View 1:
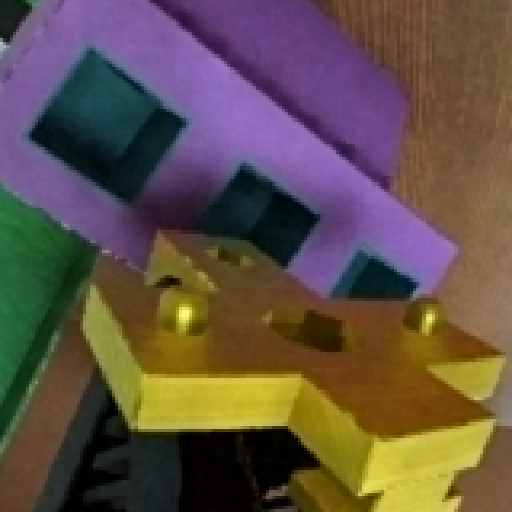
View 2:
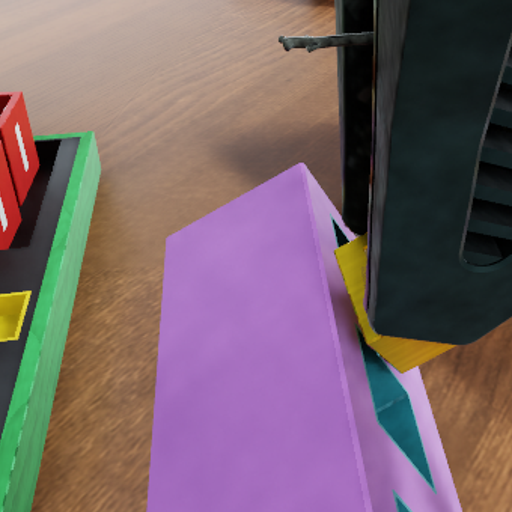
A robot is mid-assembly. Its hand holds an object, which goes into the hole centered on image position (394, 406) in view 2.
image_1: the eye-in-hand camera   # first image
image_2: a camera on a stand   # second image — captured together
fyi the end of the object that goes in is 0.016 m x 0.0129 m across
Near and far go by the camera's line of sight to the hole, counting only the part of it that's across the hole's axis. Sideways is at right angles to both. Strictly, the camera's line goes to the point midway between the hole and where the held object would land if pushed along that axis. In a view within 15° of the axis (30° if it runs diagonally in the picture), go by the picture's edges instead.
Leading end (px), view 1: x=194, y=271
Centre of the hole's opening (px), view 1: x=257, y=229
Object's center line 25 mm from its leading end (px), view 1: x=265, y=343
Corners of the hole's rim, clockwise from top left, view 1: x=243, y=161, x=321, y=216, x=270, y=291, x=187, y=242
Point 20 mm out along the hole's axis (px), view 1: x=316, y=271
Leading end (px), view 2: x=367, y=312
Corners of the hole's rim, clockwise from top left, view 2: x=356, y=327, x=407, y=394, x=434, y=490, x=378, y=421
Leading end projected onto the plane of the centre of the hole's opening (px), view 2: x=348, y=323
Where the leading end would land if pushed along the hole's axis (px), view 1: x=187, y=264
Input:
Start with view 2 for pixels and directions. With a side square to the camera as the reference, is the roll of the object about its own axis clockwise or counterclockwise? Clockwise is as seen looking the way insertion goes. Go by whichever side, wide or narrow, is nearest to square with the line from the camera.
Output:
Clockwise
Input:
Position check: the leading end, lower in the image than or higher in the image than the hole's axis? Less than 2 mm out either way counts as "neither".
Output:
Higher
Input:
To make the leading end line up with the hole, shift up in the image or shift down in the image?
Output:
Down
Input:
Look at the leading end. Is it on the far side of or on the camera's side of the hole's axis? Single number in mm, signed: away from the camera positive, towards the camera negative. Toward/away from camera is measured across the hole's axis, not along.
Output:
-2
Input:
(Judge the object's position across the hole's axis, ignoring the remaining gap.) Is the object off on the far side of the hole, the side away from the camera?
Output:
No
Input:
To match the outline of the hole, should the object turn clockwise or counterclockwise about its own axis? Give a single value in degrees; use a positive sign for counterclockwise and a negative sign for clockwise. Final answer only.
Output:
-22.2
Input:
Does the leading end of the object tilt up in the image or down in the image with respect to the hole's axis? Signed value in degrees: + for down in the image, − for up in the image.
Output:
-1.3
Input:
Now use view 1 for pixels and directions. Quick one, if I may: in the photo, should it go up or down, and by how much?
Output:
Up, 12 mm
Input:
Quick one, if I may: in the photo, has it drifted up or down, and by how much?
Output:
Down, 12 mm
